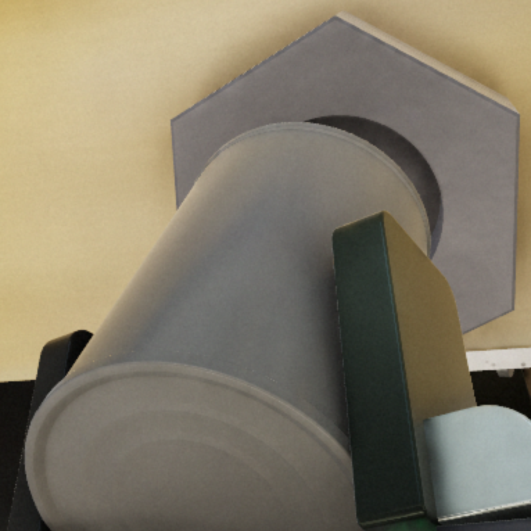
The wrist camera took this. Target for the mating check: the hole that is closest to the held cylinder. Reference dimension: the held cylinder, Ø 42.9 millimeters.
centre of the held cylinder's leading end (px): (305, 233)
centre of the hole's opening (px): (339, 214)
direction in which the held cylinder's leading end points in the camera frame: [0.27, -0.44, 0.86]
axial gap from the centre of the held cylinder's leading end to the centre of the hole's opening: 0.0394 m
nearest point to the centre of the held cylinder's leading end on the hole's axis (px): (323, 278)
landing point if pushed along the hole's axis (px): (326, 178)
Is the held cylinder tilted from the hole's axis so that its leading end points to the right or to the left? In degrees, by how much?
right, 1.3°
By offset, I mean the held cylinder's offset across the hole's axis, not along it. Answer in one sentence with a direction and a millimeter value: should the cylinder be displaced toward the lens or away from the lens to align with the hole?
It should be displaced 7.0 mm away from the lens.
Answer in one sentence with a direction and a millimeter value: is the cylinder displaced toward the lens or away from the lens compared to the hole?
It is displaced 7.0 mm toward the lens.
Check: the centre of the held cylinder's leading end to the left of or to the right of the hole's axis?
left
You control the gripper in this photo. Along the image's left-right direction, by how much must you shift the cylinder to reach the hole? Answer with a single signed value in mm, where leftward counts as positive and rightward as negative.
-5.2 mm
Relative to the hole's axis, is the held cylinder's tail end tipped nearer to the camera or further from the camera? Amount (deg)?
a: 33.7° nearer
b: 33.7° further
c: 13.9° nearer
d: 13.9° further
d
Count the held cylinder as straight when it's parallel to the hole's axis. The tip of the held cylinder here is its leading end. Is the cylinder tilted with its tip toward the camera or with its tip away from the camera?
It's tilted 13.9° with its tip toward the camera.
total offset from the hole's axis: 0.0087 m
